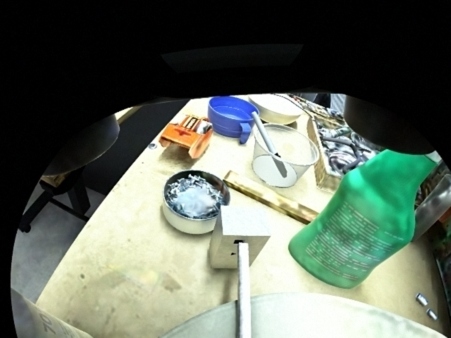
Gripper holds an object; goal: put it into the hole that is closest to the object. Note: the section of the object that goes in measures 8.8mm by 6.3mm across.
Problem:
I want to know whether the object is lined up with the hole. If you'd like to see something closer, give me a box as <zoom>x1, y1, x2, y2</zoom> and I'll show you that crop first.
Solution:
<zoom>190, 190, 290, 290</zoom>
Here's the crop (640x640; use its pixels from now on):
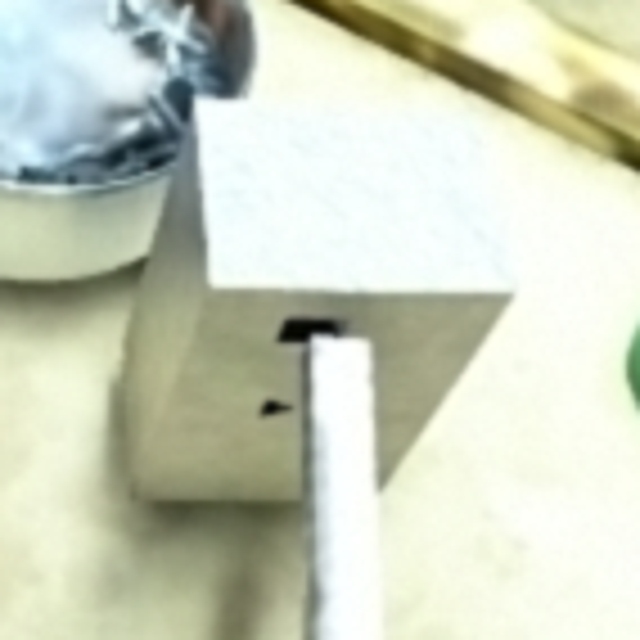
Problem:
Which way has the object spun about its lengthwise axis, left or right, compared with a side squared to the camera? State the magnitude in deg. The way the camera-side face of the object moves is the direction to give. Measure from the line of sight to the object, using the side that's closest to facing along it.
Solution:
Hard to tell from this view: probably between 8 degrees left and 26 degrees right. I'd look again from closer, or from another side.
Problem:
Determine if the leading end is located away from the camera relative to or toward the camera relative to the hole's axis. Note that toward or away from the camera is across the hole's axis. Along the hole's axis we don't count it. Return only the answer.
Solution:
toward
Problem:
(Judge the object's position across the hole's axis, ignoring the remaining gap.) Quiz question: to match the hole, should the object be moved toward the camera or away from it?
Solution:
Away from it
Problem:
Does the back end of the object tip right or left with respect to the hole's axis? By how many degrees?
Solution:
left, 6 degrees
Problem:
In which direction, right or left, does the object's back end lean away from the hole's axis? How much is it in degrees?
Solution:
left, 6 degrees
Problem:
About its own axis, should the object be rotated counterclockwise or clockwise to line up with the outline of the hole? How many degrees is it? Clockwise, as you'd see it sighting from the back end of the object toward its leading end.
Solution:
Can't tell exactly from this view: somewhere between 28 degrees clockwise and 6 degrees counterclockwise. I'd look again from closer, or from another side.
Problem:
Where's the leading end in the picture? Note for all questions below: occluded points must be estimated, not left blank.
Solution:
[335, 346]
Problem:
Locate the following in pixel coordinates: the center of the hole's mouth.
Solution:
[312, 331]
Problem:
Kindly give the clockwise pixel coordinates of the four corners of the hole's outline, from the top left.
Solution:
[286, 317], [351, 319], [338, 343], [274, 342]
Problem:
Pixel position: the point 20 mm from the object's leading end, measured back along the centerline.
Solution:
[338, 475]
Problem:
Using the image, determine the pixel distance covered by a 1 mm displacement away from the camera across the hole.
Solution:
3.3
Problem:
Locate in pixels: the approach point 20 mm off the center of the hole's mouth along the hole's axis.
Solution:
[328, 452]
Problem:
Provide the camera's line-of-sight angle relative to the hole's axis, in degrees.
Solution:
61 degrees
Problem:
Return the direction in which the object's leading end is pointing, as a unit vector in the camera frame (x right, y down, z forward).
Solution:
[0.02, -0.67, 0.74]
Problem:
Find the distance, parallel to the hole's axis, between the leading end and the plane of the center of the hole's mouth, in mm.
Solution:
7.1 mm
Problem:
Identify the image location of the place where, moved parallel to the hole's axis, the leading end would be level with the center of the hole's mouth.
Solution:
[329, 304]
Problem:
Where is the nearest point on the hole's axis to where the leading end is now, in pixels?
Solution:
[318, 373]
